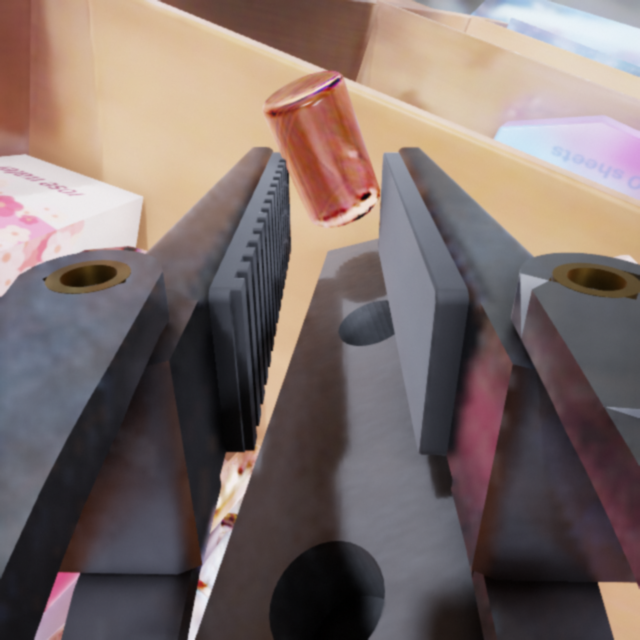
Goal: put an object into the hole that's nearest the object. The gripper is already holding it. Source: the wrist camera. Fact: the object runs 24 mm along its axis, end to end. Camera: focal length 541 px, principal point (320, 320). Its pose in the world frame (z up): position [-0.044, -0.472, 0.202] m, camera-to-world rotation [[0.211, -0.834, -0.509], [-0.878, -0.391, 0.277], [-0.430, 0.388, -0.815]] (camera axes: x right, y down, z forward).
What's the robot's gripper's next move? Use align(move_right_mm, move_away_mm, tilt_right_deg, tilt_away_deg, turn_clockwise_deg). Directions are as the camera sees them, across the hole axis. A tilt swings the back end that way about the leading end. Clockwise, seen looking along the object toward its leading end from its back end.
align(-3.0, -3.5, 1, 8, 0)

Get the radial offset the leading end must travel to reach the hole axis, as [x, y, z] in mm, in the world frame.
[-1.5, 0.3, 4.4]

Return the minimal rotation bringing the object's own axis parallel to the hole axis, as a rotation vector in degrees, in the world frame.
[-4, 6, 3]

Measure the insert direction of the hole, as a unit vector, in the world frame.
[-0.84, -0.48, -0.25]

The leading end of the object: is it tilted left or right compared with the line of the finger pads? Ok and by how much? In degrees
20.0 degrees right

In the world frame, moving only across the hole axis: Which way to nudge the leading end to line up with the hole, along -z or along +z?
+z

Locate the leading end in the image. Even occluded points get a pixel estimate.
(345, 206)

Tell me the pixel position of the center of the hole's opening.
(372, 322)

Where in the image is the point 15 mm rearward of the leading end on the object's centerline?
(319, 138)

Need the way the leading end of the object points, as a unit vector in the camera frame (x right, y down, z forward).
[0.35, 0.71, 0.61]

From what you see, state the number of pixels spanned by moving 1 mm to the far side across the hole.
2.4

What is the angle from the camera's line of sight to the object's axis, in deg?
62.1

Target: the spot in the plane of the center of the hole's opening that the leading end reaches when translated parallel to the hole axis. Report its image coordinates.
(382, 309)

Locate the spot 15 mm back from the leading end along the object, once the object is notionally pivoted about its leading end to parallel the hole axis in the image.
(319, 135)
